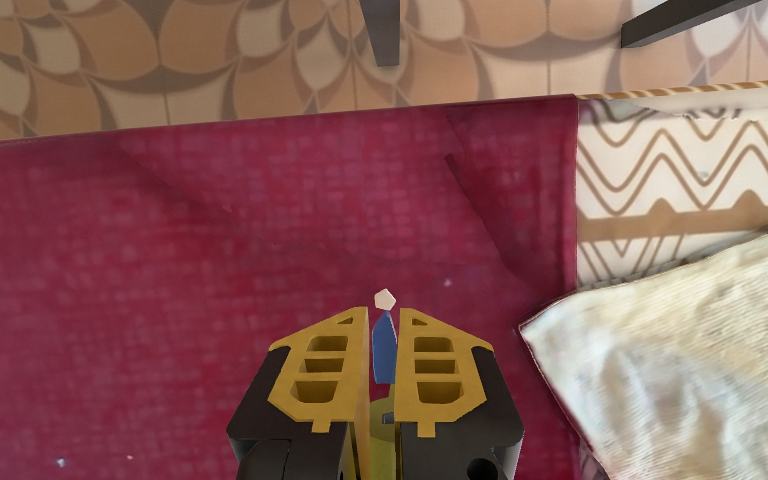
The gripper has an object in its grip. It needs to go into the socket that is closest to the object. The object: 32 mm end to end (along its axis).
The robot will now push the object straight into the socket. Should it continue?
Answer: No. Swing the object's rear end 23° to the far side, pivoting on its leading end. Move the object 5 mm right and 6 mm to the far side. Then push it straight in.
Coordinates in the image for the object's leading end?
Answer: (386, 381)
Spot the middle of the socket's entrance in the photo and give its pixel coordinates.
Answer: (401, 417)
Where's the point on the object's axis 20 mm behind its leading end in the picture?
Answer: (385, 340)
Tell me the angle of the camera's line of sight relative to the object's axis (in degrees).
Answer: 42
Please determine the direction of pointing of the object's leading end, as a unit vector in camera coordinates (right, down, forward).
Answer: [0.03, 0.83, 0.55]
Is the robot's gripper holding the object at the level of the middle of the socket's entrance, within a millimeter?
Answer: no
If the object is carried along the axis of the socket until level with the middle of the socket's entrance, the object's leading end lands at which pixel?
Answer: (387, 425)
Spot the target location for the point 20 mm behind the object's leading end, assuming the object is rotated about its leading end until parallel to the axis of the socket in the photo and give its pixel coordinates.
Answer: (385, 327)
